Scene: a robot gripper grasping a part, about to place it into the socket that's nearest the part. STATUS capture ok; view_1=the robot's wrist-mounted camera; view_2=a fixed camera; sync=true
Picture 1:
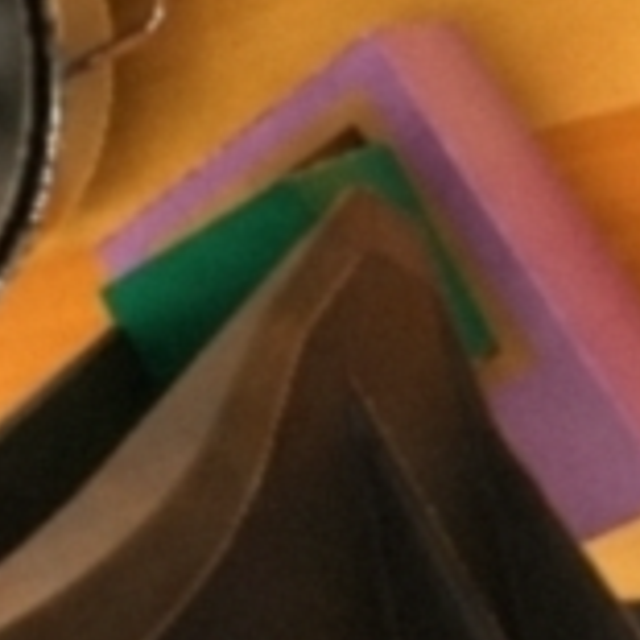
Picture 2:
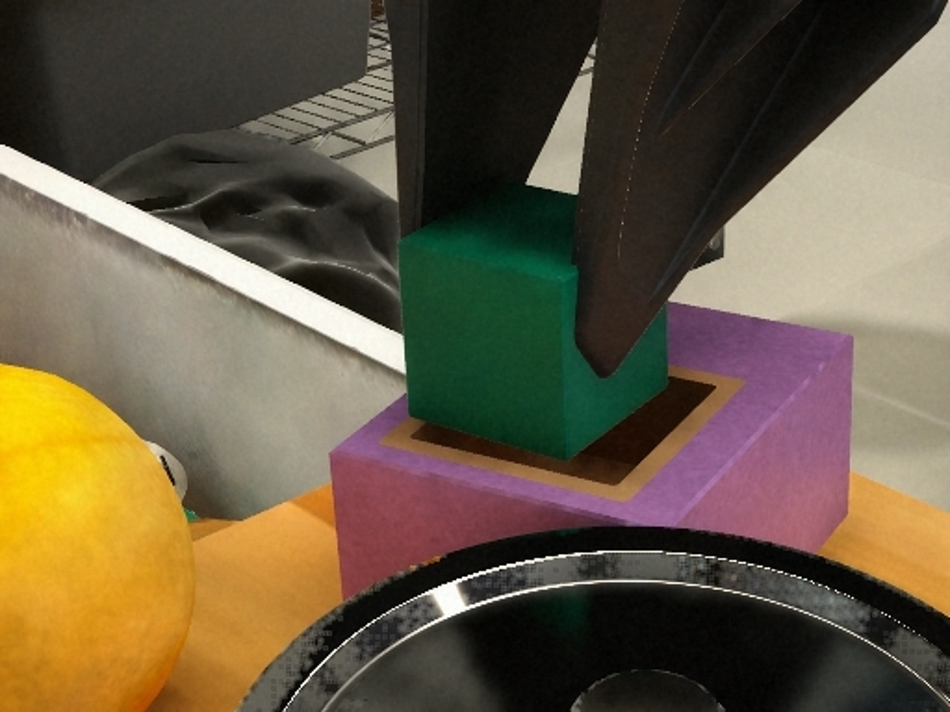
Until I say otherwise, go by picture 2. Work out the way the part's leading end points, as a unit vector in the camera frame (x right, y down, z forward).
[0.05, 0.90, 0.43]
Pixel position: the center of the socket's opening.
[565, 411]
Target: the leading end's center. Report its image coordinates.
[539, 402]
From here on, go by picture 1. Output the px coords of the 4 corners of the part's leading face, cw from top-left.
[219, 236], [387, 137], [498, 340], [320, 421]
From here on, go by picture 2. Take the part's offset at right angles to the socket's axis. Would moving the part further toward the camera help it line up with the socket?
Yes
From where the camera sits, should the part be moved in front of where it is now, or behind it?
in front
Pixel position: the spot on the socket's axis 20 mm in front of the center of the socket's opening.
[561, 291]
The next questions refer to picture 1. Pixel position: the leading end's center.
[352, 286]
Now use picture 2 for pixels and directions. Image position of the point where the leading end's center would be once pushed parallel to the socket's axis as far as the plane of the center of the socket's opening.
[539, 405]
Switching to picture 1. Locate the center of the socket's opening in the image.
[329, 301]
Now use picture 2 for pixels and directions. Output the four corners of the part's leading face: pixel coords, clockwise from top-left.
[406, 418], [515, 347], [670, 387], [566, 464]
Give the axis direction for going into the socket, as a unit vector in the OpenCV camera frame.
[0.05, 0.90, 0.43]
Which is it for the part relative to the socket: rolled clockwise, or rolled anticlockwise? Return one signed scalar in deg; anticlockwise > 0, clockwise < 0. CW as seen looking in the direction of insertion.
-5
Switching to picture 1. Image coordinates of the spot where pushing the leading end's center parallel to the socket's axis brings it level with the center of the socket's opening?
[354, 285]
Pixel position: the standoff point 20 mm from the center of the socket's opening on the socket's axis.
[258, 345]
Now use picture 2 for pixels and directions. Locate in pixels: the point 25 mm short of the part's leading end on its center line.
[533, 251]
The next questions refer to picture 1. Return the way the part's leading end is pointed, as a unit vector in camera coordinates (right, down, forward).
[0.41, -0.22, 0.89]
